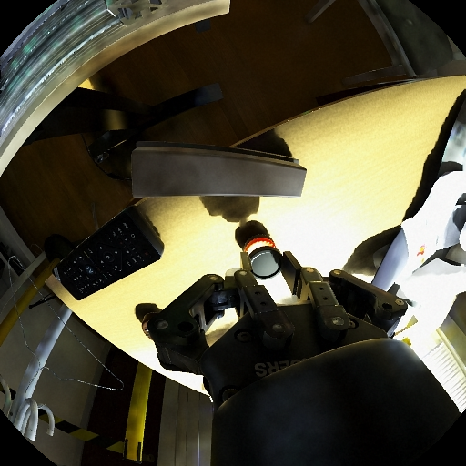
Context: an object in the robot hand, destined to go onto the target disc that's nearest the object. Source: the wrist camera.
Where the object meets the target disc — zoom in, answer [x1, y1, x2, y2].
[220, 210, 320, 310]
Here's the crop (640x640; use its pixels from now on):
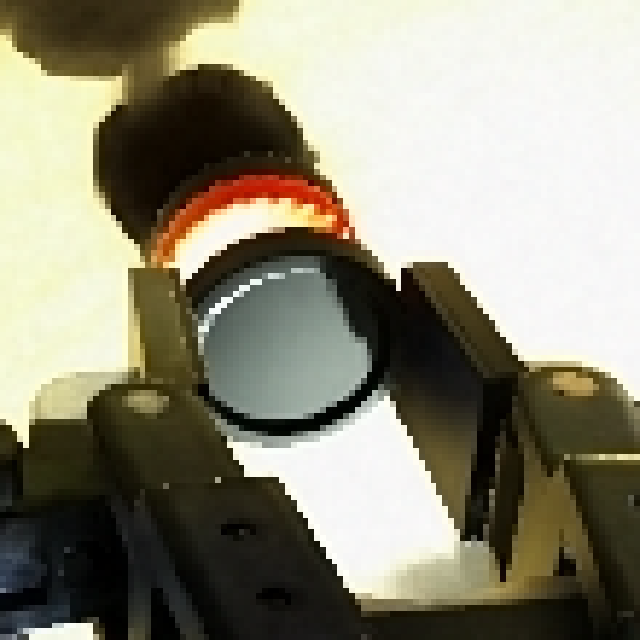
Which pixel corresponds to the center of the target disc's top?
(262, 286)
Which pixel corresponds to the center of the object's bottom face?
(284, 327)
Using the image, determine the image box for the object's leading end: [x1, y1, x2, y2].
[166, 225, 399, 419]
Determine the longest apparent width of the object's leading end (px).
237 px
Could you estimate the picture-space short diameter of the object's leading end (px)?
189 px
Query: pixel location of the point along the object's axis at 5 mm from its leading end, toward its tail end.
(290, 349)
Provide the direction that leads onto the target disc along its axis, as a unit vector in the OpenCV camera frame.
[-0.06, -0.48, 0.88]
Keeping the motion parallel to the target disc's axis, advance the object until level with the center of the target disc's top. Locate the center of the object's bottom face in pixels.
(261, 253)
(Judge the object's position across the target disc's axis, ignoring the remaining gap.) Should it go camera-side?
No.
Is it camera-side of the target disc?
Yes.
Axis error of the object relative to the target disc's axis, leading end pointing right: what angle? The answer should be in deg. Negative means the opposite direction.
1
